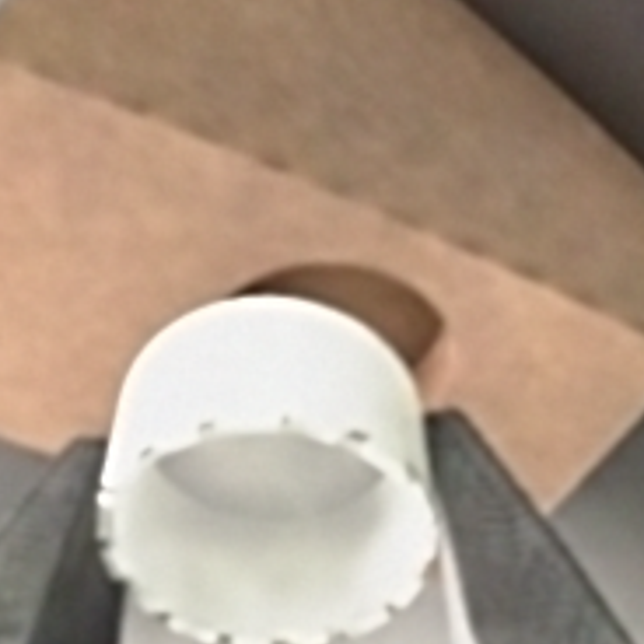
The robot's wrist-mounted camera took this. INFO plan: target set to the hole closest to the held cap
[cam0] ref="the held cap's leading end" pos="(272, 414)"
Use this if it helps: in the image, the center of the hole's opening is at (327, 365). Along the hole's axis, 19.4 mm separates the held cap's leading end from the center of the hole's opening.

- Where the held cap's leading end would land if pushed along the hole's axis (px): (280, 298)

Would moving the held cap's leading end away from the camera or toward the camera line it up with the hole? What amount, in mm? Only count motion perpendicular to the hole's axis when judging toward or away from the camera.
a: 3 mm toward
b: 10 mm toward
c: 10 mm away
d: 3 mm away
c
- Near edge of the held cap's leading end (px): (273, 293)
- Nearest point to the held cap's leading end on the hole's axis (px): (326, 482)

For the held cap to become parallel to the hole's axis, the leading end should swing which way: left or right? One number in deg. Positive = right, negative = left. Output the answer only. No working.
0.7
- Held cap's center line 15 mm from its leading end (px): (267, 521)

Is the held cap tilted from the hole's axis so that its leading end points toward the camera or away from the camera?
Away
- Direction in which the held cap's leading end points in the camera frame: [0.04, -0.65, 0.76]
